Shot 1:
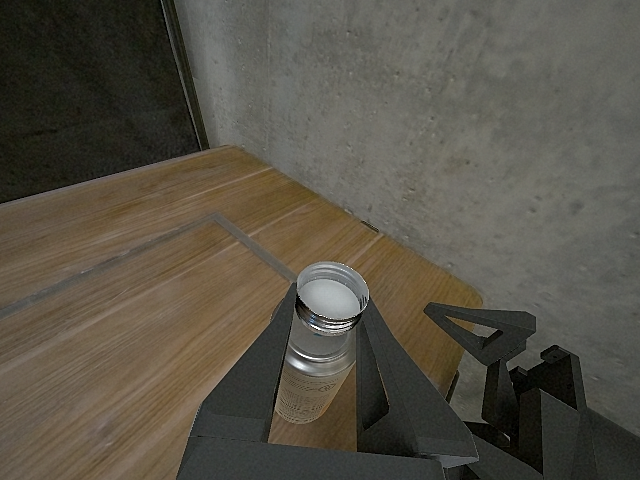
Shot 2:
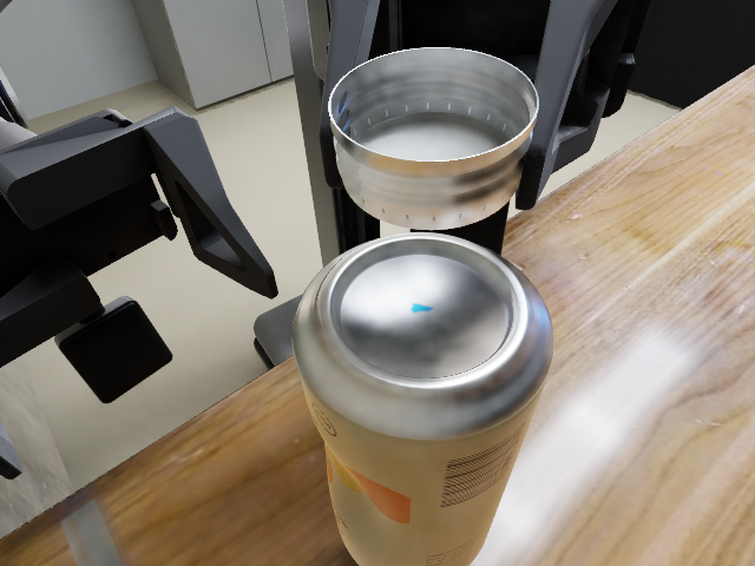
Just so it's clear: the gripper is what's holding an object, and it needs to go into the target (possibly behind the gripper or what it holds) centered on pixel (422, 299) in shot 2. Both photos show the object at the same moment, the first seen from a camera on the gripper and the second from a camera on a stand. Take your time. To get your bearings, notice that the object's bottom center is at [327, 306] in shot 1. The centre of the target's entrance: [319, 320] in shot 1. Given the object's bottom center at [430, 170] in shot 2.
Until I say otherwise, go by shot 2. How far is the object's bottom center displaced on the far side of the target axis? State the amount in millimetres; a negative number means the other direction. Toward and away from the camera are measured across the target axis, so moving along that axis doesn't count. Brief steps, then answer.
Shot 2: bottom at [430, 170], target at [422, 299]
Shot 1: bottom at [327, 306], target at [319, 320]
Let g be the gap along the axis, d the offset away from shot 2's camera, and s the offset to the right in shot 2
s ≈ 0.3 mm
In shot 2 it looks 27.2 mm out along the axis: 0.67 g + 0.74 d = 27.2
In shot 1 it looks 8.6 mm out along the axis: 0.5 g - 0.82 d - 0.28 s = 8.6
Solving: g = 31.2 mm, d = 8.5 mm
=> 8.5

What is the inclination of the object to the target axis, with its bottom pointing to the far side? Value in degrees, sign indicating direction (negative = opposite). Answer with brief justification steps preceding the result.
If it were straight, the object would be seen about 56° from end-on
It's seen about 52° from end-on
Its top leans 56 - 52 = 4° to the near side, so its bottom points to the far side
=> 4

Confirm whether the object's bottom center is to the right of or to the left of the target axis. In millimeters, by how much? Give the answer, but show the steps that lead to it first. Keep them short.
Bottom at [430, 170], target at [422, 299]
Gap along the axis ≈ 31.4 mm
Pushed straight in, it lands at [424, 275]
Its miss has a component of 1.1 px right
Scale that way ≈ 4.01 px/mm
Offset = 1.1 / 4.01 = 0.3 mm
=> right, 0.3 mm

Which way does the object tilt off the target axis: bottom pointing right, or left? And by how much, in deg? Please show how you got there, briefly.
Bottom at [430, 170]
10 mm back along its center line: [431, 129]
If it were straight, that would be at [432, 127]
The difference has a component of 1.2 px left
At about 5.11 px/mm, that's 1.2 / 5.11 = 0.2 mm
Its top leans asin(0.2 / 10) = 1° that way, so its bottom points right
=> right, 1 degree
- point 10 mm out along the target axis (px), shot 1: [321, 313]
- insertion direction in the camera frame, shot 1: [-0.14, 0.72, 0.68]
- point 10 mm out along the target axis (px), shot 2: [423, 270]
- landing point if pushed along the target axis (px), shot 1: [319, 332]
